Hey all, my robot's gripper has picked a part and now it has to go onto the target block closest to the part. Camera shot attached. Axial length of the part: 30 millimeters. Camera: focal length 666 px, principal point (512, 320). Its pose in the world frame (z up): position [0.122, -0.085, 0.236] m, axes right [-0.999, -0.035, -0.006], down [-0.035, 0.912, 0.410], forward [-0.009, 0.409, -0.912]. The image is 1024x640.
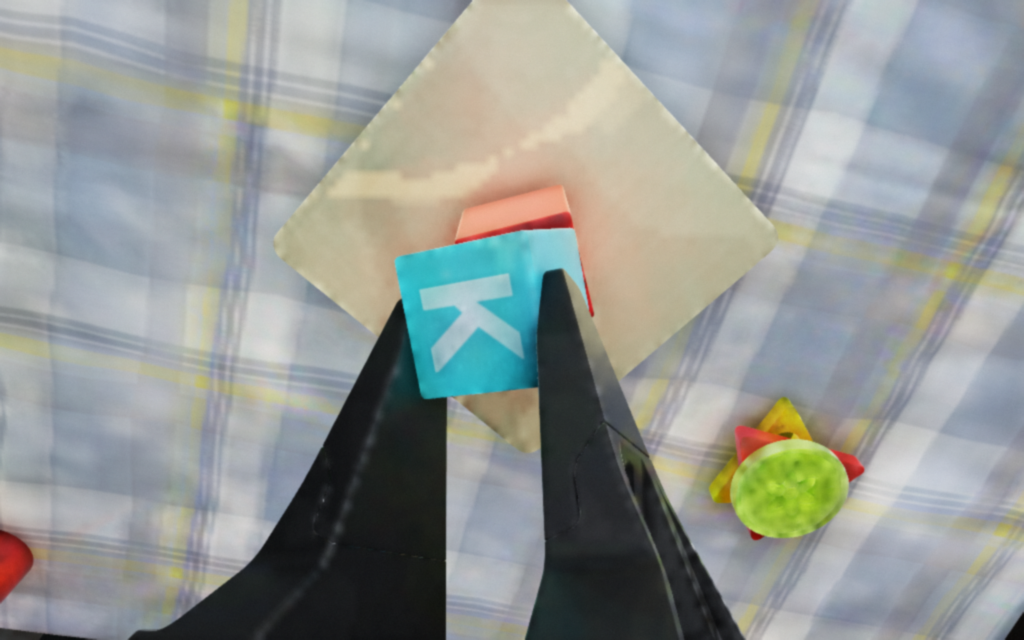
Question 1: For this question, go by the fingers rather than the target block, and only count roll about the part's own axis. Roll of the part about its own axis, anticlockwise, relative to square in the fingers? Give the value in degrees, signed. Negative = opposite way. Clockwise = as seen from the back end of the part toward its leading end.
-1
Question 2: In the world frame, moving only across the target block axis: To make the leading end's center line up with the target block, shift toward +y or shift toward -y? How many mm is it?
0 mm
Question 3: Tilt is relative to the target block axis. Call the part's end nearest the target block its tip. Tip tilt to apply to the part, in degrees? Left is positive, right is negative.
+22°
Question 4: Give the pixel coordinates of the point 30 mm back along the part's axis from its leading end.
(470, 319)
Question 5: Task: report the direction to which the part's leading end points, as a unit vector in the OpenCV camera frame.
[0.38, -0.14, 0.91]
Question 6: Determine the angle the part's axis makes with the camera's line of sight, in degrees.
22 deg
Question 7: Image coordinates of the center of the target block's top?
(525, 281)
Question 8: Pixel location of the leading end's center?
(527, 301)
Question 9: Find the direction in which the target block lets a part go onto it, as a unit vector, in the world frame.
[0.00, 0.00, -1.00]
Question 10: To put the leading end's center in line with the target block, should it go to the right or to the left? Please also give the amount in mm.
0 mm
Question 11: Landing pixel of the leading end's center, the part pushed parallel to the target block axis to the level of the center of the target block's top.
(526, 279)
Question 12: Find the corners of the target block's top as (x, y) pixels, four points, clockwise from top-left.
(452, 241), (570, 210), (596, 318), (485, 345)
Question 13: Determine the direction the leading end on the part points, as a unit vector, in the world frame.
[-0.39, 0.23, -0.89]
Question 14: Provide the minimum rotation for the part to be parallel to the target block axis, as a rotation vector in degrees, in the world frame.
[-14, -23, 0]
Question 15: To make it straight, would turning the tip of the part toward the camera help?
Yes
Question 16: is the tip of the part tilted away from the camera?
yes
